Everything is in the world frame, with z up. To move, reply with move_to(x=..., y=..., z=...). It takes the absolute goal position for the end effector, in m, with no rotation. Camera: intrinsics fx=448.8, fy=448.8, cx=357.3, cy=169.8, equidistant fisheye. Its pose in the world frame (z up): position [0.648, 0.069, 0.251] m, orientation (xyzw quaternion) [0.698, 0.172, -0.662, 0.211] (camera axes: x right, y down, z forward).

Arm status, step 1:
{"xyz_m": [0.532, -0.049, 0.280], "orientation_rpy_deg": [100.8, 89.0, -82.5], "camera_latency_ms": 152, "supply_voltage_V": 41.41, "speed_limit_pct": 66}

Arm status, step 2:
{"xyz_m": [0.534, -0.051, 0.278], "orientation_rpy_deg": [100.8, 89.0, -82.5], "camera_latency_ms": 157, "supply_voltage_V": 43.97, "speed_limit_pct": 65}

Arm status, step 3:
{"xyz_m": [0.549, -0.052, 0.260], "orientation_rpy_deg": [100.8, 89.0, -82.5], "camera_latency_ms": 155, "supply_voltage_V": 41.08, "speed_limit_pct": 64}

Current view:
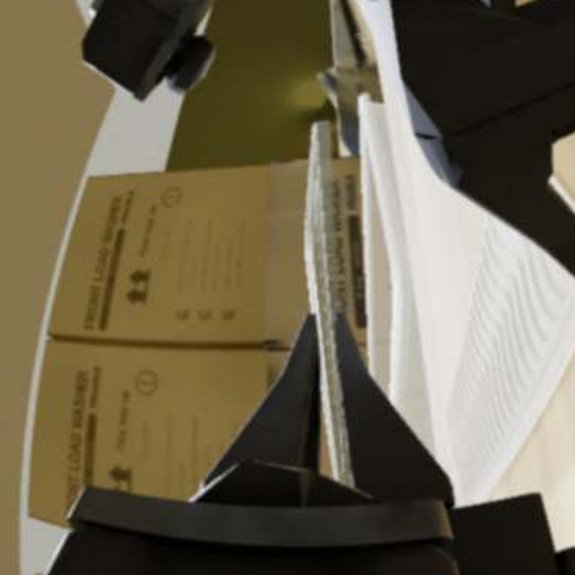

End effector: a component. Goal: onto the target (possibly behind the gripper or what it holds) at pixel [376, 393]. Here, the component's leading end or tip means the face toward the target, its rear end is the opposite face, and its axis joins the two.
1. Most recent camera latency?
155 ms
